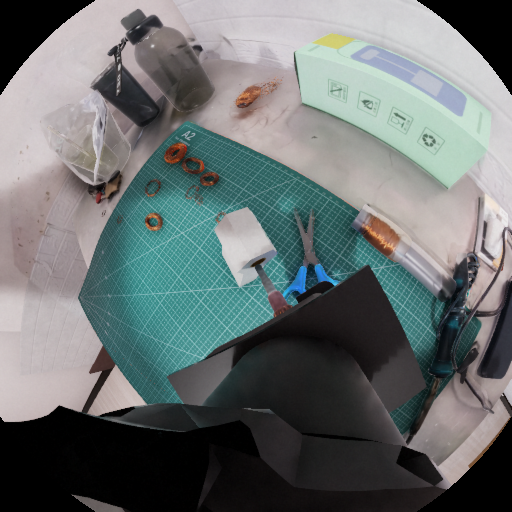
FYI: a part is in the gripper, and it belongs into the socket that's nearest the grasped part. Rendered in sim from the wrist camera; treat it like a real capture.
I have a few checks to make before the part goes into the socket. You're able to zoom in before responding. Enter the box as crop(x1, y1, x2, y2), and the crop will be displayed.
crop(210, 230, 310, 330)
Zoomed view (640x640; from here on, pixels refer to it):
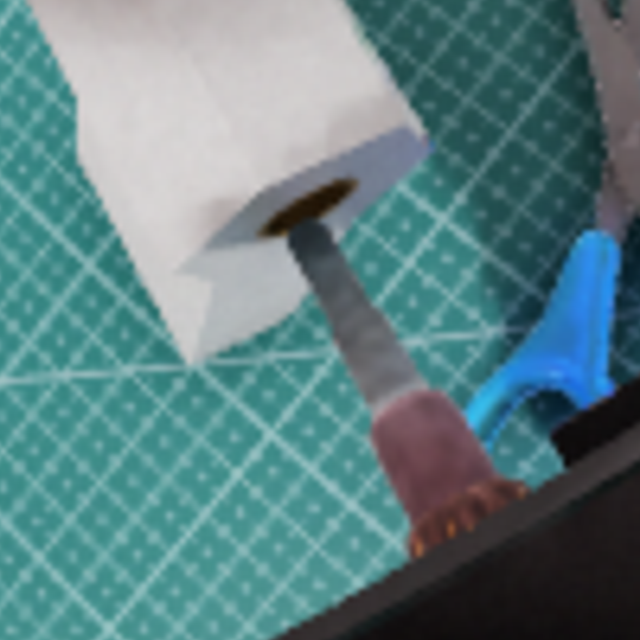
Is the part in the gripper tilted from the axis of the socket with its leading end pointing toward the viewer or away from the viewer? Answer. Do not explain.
Away
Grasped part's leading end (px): [303, 228]
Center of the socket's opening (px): [308, 209]
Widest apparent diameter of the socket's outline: 99 px
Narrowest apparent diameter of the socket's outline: 24 px
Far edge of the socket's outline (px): [314, 219]
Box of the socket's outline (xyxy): [265, 182, 351, 235]
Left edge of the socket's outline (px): [265, 234]
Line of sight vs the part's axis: 66°
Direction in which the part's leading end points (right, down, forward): [-0.44, -0.78, 0.45]
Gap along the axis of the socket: 1.9 mm
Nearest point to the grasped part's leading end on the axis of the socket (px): [315, 220]
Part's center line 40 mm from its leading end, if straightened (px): [443, 471]
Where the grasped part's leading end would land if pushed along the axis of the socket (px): [296, 217]
